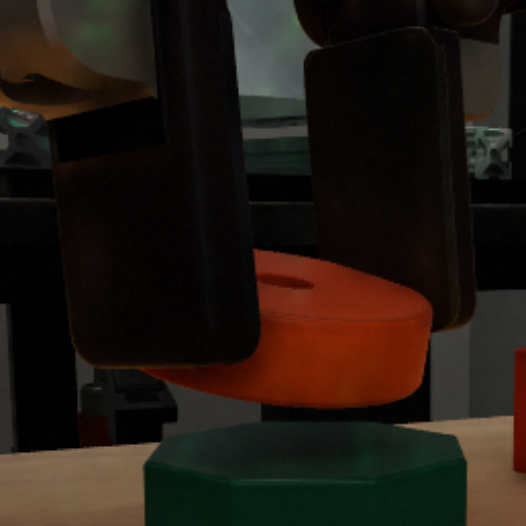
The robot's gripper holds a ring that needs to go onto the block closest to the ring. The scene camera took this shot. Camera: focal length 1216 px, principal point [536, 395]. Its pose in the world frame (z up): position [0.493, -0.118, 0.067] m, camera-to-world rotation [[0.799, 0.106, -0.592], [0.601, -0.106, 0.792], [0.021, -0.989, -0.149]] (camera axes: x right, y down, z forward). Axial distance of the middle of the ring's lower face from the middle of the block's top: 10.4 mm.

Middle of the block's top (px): [309, 446]
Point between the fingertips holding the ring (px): [295, 349]
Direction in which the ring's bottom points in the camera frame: [-0.19, 0.95, 0.26]
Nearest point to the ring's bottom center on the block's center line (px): [308, 361]
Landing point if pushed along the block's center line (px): [270, 445]
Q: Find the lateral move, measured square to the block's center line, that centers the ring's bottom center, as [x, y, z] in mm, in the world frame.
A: [3.9, 2.7, 0.0]
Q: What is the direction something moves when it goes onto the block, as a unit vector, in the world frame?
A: [0.00, 0.00, -1.00]
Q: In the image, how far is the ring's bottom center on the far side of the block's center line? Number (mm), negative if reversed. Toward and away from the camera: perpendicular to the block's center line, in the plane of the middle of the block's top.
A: +1.1
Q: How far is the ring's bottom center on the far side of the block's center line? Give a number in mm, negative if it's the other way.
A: +1.1
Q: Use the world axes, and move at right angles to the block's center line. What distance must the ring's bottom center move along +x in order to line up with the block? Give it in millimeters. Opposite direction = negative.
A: +3.9
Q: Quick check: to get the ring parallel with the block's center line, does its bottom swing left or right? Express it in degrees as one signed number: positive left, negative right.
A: -8
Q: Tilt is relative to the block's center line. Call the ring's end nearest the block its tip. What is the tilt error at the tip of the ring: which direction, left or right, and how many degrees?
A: Left, 8°
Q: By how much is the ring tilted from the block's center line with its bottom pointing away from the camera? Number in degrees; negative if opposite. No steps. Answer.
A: +8
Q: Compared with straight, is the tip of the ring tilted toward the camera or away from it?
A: The tip is tilted 8° away from the camera.
